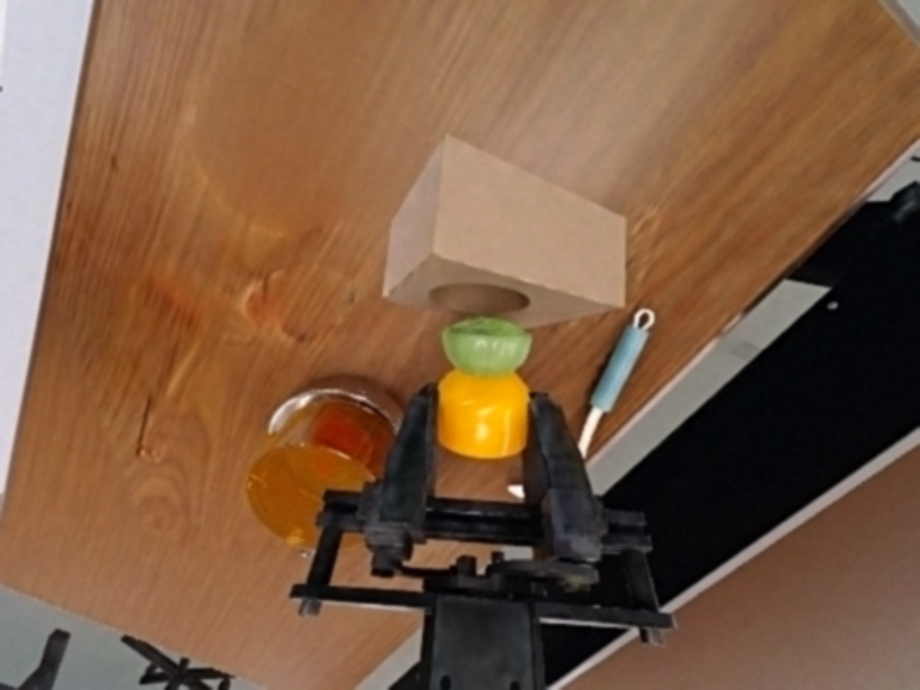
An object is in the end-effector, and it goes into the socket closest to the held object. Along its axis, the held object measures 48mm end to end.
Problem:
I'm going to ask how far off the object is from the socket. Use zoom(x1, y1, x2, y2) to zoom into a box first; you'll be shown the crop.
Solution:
zoom(350, 230, 600, 480)
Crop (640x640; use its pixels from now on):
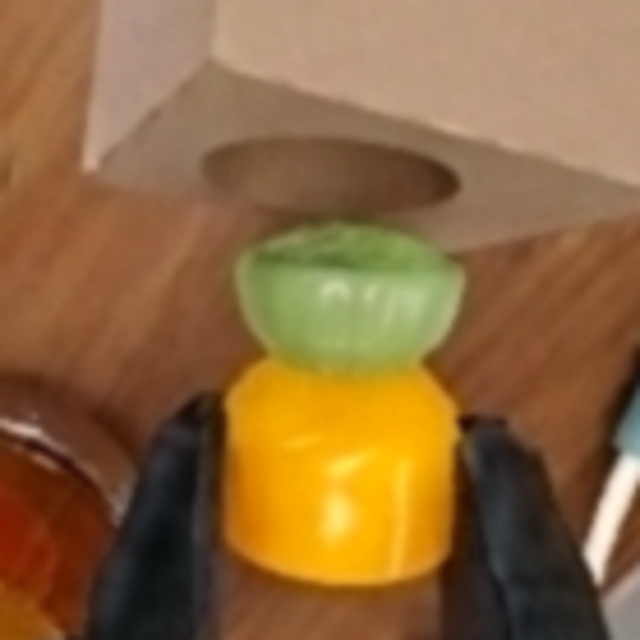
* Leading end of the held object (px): (356, 224)
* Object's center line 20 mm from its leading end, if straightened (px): (346, 362)
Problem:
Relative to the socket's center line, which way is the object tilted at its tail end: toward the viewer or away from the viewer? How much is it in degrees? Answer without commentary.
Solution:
20° away
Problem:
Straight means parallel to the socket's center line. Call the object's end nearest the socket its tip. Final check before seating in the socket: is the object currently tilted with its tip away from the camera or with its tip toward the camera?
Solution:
It is tilted with its tip 20° toward the camera.
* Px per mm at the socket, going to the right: 6.8
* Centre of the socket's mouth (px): (327, 181)
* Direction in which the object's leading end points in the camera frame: [0.07, -0.98, -0.20]
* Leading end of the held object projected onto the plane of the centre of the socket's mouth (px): (360, 182)
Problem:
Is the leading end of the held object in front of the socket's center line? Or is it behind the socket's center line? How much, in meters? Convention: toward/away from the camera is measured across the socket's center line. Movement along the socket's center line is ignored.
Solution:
Hard to tell from this view: probably between 0.003 m in front and 0.007 m behind. A closer look or another angle would help.
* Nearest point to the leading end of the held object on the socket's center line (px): (324, 222)
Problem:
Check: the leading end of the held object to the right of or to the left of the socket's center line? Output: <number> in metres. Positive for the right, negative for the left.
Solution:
0.005
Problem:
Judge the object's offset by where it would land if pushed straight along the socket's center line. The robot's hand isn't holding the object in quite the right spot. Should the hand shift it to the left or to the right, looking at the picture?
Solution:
It should shift it to the left.
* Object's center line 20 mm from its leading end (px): (345, 357)
